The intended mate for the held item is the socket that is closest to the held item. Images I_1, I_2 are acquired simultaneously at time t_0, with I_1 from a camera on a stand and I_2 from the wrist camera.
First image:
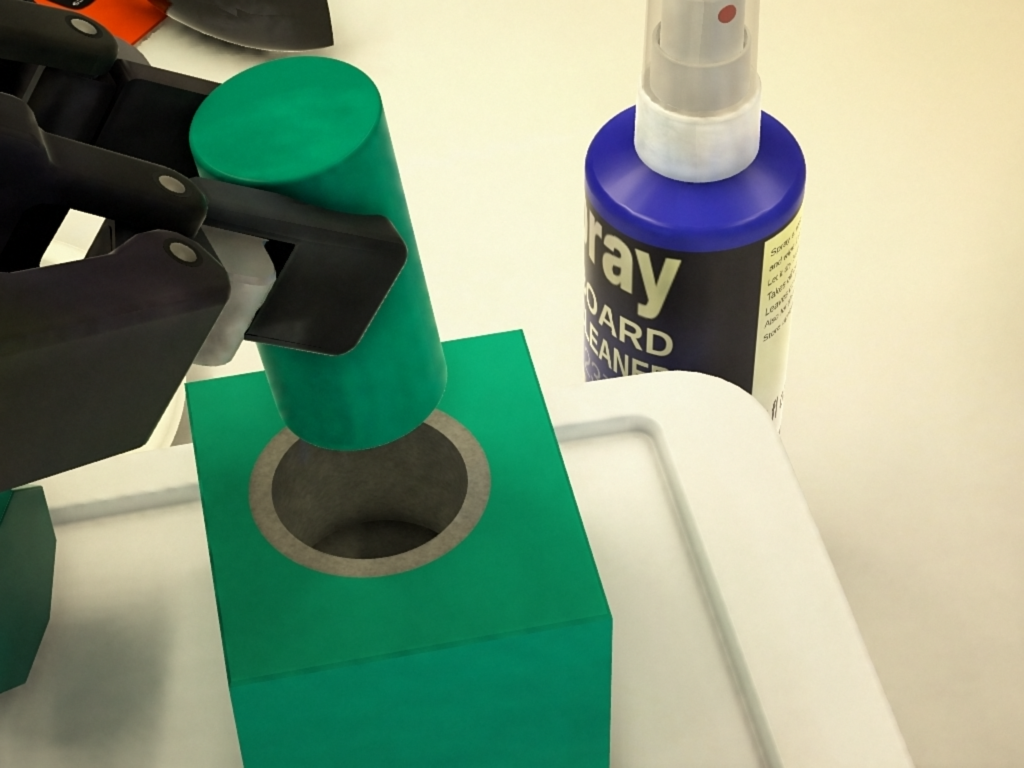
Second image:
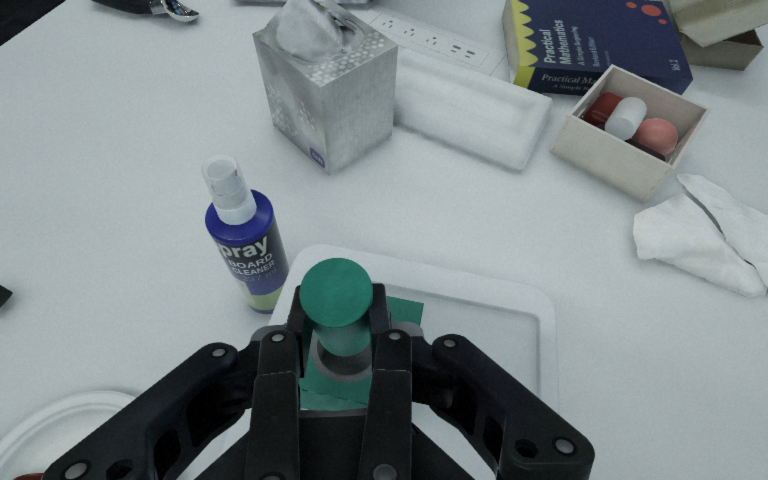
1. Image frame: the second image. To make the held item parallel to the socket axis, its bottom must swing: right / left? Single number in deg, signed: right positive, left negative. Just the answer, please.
-2
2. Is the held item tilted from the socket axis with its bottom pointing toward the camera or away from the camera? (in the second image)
away
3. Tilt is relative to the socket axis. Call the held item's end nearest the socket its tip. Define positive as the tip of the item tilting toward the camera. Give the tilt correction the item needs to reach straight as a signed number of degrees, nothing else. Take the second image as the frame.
7
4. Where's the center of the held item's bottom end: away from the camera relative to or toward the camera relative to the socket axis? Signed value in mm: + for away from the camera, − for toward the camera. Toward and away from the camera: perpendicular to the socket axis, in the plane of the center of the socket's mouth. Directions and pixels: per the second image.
0.5
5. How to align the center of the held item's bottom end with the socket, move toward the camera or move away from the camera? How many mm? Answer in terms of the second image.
0.5 mm toward
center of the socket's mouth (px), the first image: x=369, y=483
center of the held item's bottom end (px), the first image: x=362, y=387
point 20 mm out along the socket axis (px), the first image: x=361, y=405
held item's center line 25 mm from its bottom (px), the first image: x=332, y=282
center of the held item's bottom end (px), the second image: x=345, y=328
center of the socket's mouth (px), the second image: x=347, y=344
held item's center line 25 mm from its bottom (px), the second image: x=342, y=315
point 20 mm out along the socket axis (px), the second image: x=346, y=331
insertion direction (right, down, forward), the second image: [-0.04, 0.54, 0.84]
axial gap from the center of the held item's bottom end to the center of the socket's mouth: 23.8 mm
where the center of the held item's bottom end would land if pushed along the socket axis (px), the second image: x=347, y=343
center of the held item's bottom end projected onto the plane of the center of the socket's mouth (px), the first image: x=371, y=481
